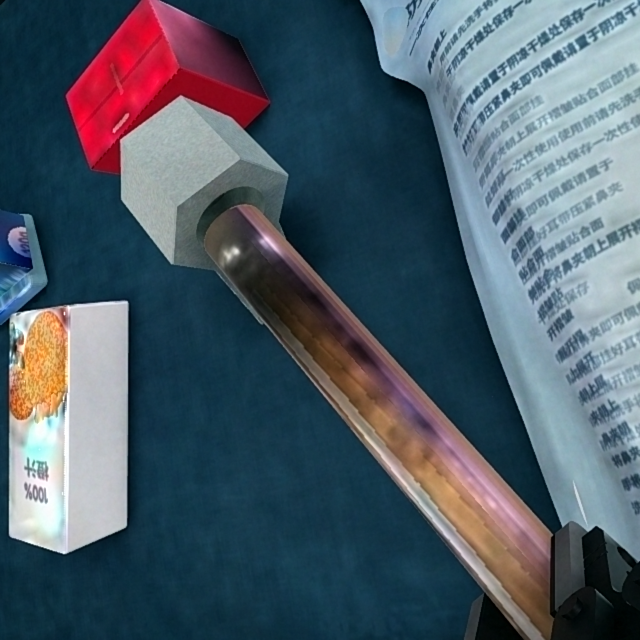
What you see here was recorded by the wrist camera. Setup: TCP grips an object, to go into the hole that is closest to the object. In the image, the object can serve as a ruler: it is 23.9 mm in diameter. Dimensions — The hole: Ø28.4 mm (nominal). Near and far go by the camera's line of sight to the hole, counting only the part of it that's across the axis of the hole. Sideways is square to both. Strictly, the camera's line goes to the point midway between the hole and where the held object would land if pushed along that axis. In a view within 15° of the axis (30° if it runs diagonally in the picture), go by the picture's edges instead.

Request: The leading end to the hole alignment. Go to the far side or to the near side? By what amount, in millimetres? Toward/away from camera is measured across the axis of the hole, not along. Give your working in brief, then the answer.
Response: Leading end at [231, 229], hole at [231, 219]
Gap along the axis ≈ 1.5 mm
Pushed straight in, it lands at [228, 226]
Its miss has a component of 3.1 px to the far side
Scale that way ≈ 1.76 px/mm
Offset = 3.1 / 1.76 = 1.8 mm
Final answer: 1.8 mm to the near side
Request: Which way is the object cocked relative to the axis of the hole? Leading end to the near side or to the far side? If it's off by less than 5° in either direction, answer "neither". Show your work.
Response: Leading end at [231, 229]
50 mm back along its center line: [315, 326]
If it were straight, that would be at [313, 323]
The difference has a component of 3.4 px to the far side
At about 1.37 px/mm, that's 3.4 / 1.37 = 2.5 mm
Its tail end leans asin(2.5 / 50) = 3° that way, so its leading end points to the near side
Final answer: neither
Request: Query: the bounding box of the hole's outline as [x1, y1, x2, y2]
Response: [196, 186, 264, 251]
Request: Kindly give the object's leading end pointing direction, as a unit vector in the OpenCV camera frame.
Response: [-0.60, -0.69, 0.40]
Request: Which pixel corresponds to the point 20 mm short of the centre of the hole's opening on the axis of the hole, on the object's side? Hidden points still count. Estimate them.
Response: [262, 255]
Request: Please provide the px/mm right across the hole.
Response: 2.8
